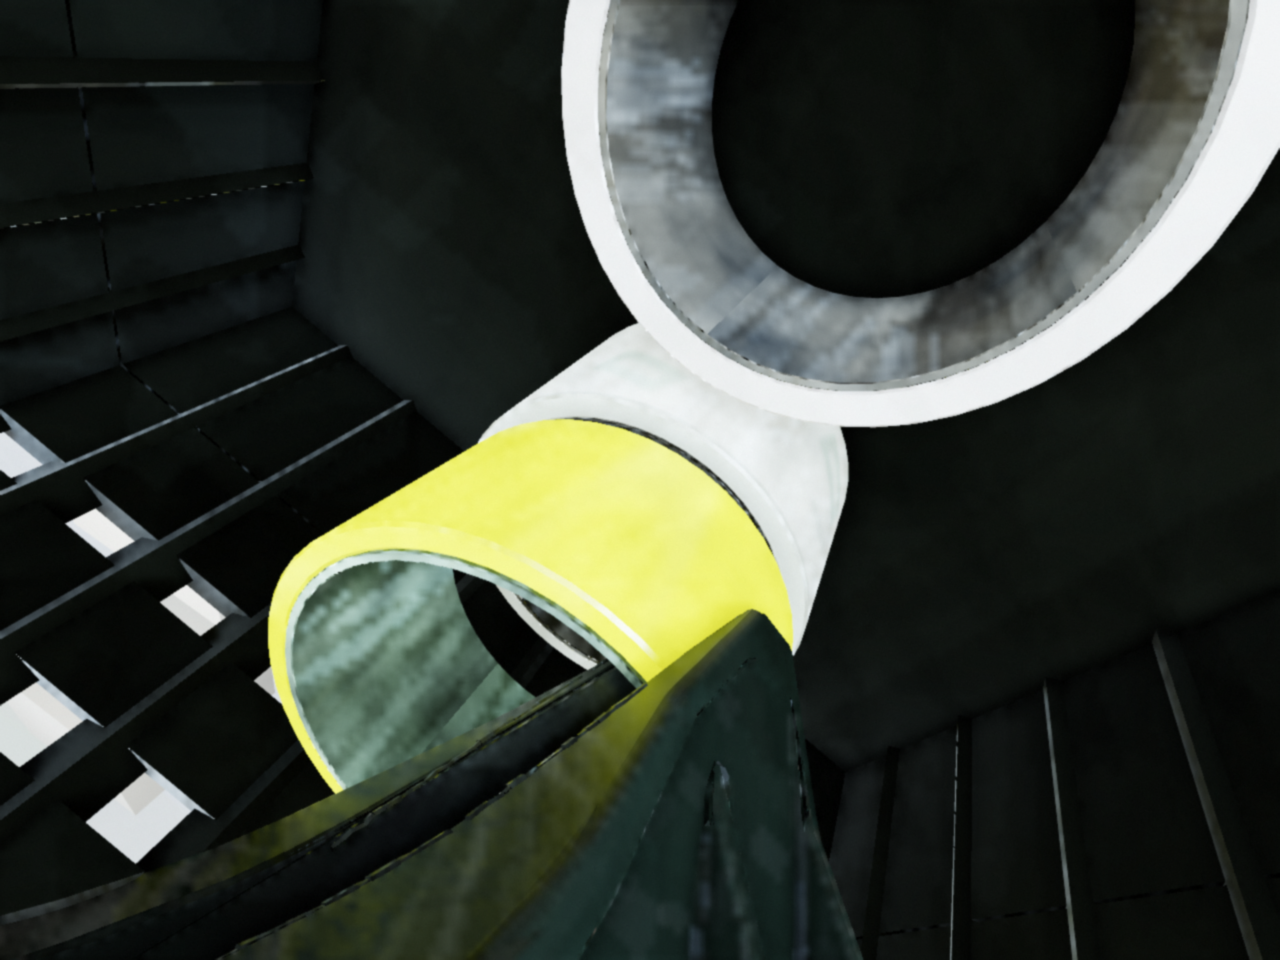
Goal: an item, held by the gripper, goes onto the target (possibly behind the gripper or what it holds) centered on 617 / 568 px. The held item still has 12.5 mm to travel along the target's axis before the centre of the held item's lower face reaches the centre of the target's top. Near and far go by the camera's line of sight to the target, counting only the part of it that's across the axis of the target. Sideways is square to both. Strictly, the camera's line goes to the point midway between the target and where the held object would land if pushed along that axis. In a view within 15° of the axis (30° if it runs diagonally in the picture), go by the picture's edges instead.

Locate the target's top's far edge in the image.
(556, 652)
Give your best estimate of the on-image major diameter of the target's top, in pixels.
384 px
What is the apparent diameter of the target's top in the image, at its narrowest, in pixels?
258 px
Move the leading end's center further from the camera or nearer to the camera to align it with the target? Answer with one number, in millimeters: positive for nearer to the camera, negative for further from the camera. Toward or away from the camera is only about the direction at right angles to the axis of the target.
1
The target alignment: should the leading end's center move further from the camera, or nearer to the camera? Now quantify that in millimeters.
nearer, 1 mm
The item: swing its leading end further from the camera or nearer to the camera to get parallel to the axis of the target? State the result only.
nearer
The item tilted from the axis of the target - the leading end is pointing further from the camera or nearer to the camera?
further
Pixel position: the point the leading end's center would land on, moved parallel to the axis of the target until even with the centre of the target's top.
(618, 571)
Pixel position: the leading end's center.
(593, 605)
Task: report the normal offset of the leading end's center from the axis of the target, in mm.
1 mm
